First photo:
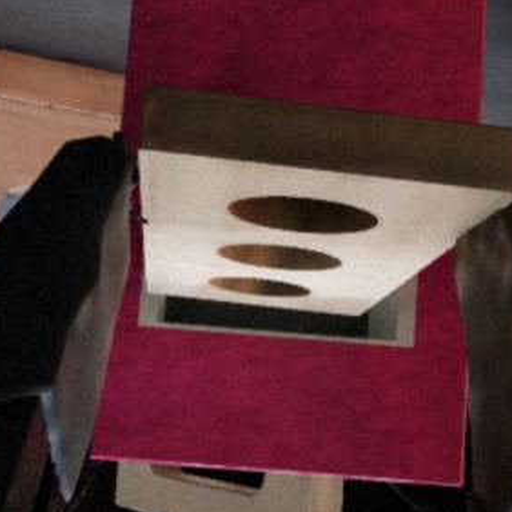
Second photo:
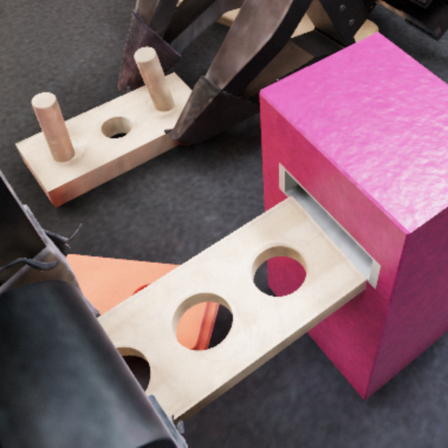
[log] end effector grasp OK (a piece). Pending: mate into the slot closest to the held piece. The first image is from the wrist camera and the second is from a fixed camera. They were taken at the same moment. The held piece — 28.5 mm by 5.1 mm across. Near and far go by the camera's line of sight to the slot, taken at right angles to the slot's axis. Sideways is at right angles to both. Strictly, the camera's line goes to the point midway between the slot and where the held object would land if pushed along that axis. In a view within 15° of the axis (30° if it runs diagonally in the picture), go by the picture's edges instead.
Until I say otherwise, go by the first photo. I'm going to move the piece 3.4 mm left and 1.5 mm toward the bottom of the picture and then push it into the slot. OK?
No. That move goes the wrong way. Tilt the piece's back end 2° left and 5° toward the bottom of the picture, pivoting on its leading end. Move the piece 3.4 mm right and 1.5 mm toward the bottom of the picture. Then guide it straight in.

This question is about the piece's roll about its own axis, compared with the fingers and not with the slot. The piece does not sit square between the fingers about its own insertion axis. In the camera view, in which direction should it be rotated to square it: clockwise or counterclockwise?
Counterclockwise

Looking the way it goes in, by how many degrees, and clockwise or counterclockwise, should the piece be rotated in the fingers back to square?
It should be rotated 2° counterclockwise back to square.

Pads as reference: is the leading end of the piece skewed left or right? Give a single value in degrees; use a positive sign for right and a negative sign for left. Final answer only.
0
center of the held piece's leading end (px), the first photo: [254, 285]
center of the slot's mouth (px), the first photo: [279, 298]
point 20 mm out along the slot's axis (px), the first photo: [290, 287]
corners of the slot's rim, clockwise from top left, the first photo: [162, 255], [399, 274], [395, 341], [156, 322]
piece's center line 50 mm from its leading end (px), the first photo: [301, 198]
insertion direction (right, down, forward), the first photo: [-0.04, 0.14, 0.99]
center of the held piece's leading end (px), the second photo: [328, 240]
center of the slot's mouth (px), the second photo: [325, 223]
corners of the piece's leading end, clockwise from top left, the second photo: [292, 194], [367, 279], [366, 288], [293, 205]
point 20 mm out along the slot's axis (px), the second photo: [257, 267]
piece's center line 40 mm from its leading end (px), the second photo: [180, 340]
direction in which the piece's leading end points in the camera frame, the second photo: [0.79, -0.49, 0.36]
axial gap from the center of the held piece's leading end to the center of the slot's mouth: 1.9 mm
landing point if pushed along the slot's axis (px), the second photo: [334, 236]
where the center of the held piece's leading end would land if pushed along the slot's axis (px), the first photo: [254, 286]
